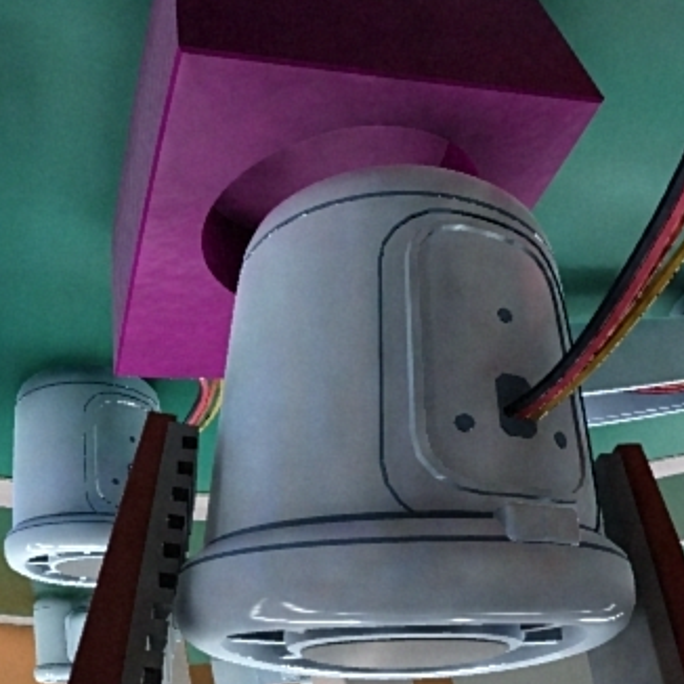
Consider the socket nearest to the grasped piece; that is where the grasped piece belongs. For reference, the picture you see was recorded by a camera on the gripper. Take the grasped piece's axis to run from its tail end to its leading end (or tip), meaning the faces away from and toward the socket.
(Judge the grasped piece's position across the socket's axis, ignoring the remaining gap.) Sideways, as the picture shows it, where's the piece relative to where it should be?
Too far right

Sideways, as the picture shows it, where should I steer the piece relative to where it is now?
Further left

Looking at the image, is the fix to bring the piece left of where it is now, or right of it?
The fix is to bring it left.

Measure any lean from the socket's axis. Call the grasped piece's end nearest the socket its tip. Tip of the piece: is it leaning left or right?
Right.

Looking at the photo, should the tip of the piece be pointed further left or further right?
It should be pointed further left.

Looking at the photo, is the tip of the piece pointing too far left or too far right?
It's pointing too far right.

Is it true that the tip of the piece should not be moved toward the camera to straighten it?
No

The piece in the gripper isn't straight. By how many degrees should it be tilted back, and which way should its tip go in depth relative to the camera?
5°, tip toward the camera

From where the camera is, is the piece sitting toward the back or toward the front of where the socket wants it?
front
